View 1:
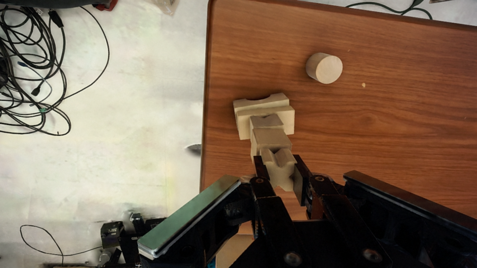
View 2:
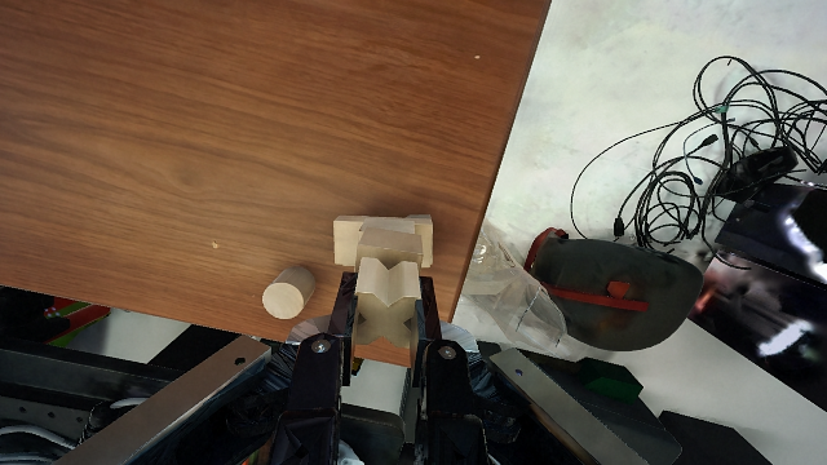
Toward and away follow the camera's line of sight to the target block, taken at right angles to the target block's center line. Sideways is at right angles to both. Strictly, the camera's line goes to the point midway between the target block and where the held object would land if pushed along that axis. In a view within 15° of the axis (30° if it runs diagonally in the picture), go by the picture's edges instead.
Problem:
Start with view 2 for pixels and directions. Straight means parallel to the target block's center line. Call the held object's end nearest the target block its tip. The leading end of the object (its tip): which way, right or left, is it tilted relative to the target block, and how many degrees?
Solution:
Left, 4°
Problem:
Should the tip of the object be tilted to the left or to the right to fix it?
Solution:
The tip should be tilted to the right.
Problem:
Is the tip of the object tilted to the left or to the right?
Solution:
The tip is tilted to the left.
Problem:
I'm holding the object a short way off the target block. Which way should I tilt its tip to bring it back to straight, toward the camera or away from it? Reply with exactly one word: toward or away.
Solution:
away
